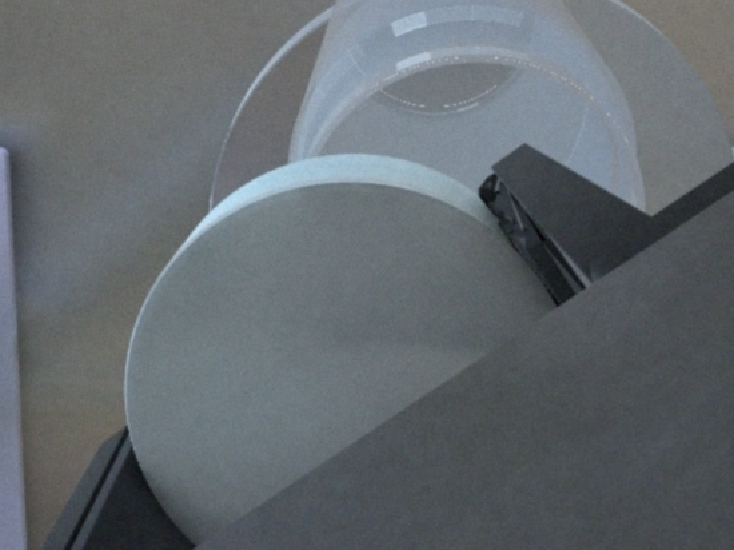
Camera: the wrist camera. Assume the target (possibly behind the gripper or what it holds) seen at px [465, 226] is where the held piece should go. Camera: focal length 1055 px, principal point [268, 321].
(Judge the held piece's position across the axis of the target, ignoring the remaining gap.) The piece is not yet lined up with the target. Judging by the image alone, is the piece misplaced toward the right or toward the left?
Toward the left
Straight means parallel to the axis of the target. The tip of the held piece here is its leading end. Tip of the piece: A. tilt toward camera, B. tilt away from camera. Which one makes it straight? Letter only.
A
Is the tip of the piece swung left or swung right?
It's swung left.
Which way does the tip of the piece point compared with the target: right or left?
Left
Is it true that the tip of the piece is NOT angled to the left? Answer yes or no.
no
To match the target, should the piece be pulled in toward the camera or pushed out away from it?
Pulled in
